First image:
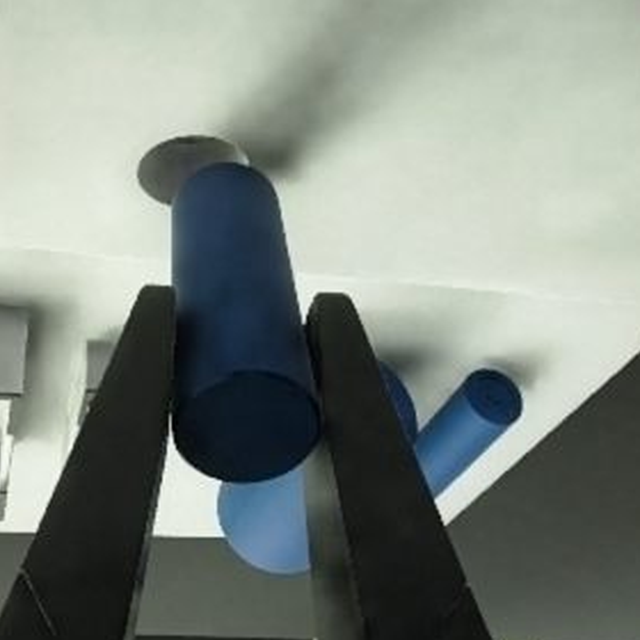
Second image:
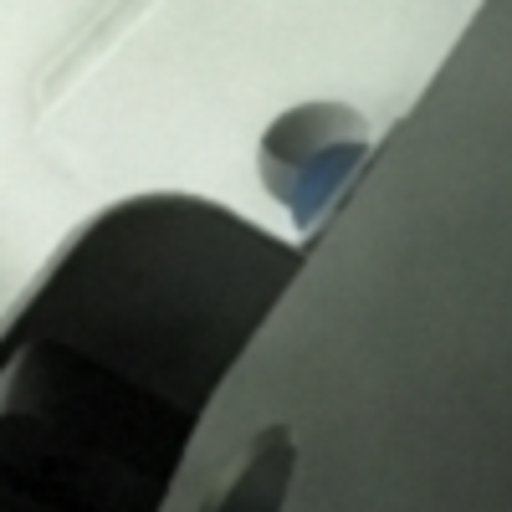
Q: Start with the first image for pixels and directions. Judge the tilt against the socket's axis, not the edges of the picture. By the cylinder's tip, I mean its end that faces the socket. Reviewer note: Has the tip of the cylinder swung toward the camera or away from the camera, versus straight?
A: The tip has swung 23° away from the camera.

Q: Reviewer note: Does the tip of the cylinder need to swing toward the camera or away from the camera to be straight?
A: The tip needs to swing 23° toward the camera.

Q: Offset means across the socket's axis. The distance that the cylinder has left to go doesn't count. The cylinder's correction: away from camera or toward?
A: Toward the camera.

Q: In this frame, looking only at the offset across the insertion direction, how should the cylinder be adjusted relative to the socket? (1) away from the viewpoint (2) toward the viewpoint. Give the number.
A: 2

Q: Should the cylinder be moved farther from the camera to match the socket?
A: No

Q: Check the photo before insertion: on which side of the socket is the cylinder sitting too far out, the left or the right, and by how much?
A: The right, 4.5 mm
